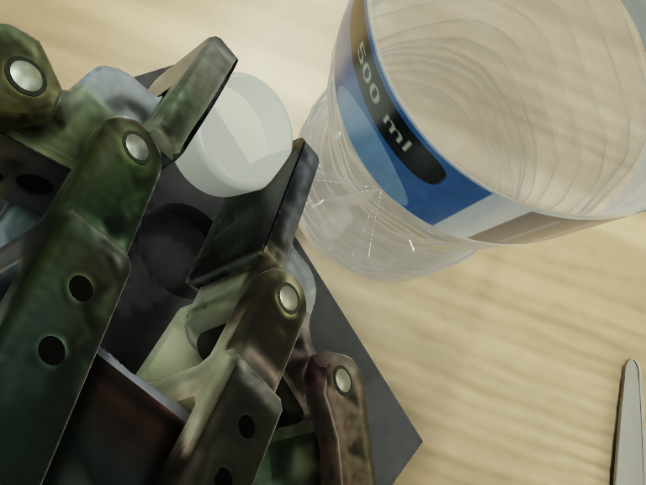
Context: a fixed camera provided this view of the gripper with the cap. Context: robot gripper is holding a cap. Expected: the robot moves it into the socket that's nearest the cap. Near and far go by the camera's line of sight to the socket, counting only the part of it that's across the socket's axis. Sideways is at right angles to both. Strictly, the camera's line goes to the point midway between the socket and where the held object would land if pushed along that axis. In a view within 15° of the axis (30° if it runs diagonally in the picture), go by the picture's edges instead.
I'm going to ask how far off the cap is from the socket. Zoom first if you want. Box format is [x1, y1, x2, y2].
[0, 20, 380, 400]
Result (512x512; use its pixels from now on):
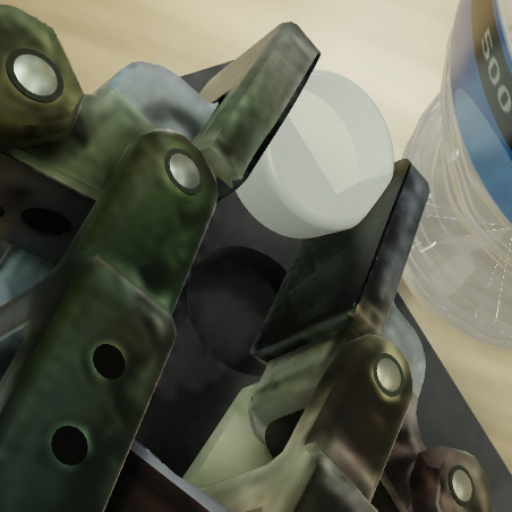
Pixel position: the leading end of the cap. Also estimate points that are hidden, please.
(295, 162)
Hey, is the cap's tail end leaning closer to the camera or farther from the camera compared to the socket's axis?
Closer
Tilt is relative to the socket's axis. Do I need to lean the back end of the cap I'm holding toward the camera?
No.
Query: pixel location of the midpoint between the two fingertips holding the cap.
(326, 129)
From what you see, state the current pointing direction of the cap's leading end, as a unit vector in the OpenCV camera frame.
[-0.65, 0.08, 0.76]
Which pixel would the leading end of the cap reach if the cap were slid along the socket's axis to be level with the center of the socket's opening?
(198, 241)
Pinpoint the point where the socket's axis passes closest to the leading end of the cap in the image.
(353, 241)
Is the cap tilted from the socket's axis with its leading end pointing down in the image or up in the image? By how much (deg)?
11° up
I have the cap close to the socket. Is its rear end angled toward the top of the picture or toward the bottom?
Bottom
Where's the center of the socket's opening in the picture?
(249, 309)
